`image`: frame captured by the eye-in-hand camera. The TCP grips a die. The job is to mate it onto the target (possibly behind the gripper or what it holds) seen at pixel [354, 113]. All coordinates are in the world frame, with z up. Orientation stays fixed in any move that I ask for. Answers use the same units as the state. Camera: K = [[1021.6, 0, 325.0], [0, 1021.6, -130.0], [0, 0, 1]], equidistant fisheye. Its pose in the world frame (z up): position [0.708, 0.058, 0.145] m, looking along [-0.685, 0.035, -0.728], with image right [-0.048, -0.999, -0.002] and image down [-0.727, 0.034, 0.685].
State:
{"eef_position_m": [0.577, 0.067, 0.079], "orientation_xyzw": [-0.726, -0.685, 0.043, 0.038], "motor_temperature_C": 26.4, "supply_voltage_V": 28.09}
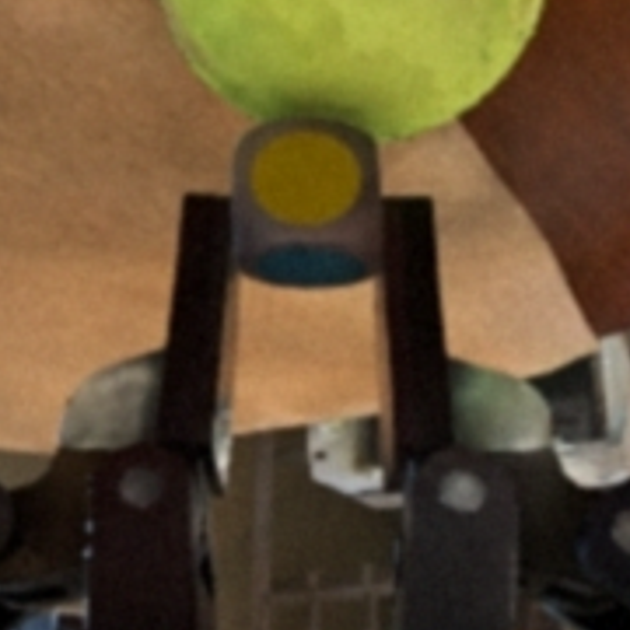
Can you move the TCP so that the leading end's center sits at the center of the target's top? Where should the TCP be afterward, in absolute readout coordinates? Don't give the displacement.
[0.581, 0.060, 0.076]
